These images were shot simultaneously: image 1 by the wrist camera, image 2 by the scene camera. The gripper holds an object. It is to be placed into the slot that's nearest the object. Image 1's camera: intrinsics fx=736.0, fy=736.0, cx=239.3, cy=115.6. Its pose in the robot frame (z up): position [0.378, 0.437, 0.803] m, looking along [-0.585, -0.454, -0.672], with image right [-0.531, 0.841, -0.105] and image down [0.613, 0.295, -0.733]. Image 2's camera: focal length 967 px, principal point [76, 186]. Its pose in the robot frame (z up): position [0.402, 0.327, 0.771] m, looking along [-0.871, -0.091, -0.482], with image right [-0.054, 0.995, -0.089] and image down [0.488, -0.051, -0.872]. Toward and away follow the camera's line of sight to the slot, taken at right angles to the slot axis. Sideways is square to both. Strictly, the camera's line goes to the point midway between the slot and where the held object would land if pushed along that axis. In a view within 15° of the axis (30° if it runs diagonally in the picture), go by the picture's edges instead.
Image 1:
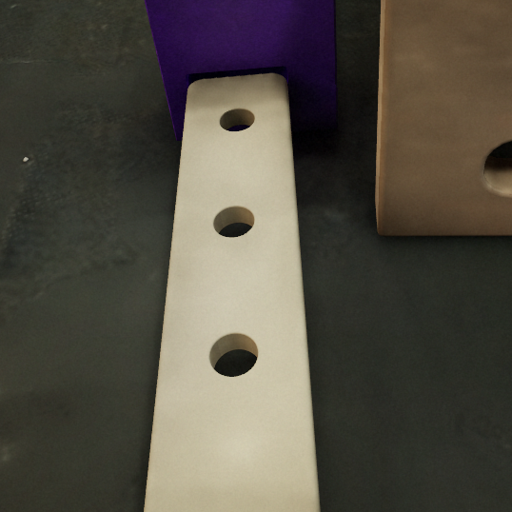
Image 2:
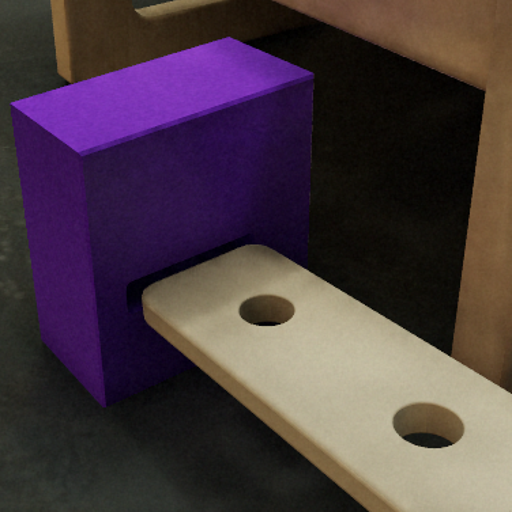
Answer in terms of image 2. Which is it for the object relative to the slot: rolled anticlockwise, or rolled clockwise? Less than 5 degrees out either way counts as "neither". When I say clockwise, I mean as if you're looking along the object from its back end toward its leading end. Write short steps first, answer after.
Across its leading end, its midline runs from [139, 300] to [249, 252]
Matched to the slot, that would run from [139, 299] to [249, 253]
So it's rolled about 1° anticlockwise
Final answer: neither
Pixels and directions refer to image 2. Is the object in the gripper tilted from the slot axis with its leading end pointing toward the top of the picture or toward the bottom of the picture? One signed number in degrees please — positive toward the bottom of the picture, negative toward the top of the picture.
+2
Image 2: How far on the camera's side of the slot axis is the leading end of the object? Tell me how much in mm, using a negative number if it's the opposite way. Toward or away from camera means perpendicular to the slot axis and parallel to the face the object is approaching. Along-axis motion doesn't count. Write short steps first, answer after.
Image 2: leading end at [195, 275], slot at [192, 272]
Image 1: leading end at [236, 82], slot at [236, 79]
Let g be the gap along the axis, d the offset away from image 2's camera, and s the offset downward in image 2
s ≈ 0.2 mm
In image 2 it looks 0.8 mm out along the axis: 0.73 g + 0.68 d = 0.8
In image 1 it looks 0.0 mm across the axis (right is positive): 0.71 d - 0.7 s = 0.0
Solving: g = 0.9 mm, d = 0.2 mm
Final answer: -0.2
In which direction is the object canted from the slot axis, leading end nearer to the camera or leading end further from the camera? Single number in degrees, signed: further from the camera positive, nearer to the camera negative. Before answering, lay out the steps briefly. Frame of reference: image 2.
Leading end at [195, 275]
50 mm back along its center line: [381, 408]
If it were straight, that would be at [381, 420]
The difference has a component of 7.2 px nearer to the camera
At about 3.43 px/mm, that's 7.2 / 3.43 = 2.1 mm
Its back end leans asin(2.1 / 50) = 2° that way, so its leading end points further from the camera
Final answer: +2
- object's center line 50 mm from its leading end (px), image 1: [235, 202]
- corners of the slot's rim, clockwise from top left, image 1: [184, 74], [287, 65], [288, 84], [188, 93]
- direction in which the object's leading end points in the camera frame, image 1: [0.01, -0.64, 0.77]
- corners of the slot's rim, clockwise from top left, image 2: [125, 283], [255, 231], [255, 262], [128, 315]
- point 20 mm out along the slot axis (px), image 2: [256, 322]
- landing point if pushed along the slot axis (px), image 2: [192, 273]
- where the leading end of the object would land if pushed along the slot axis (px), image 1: [236, 80]
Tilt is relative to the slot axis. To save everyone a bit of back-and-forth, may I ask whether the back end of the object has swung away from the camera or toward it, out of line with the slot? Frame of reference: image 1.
Toward
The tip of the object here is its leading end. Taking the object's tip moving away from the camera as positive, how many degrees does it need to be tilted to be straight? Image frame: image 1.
-3°
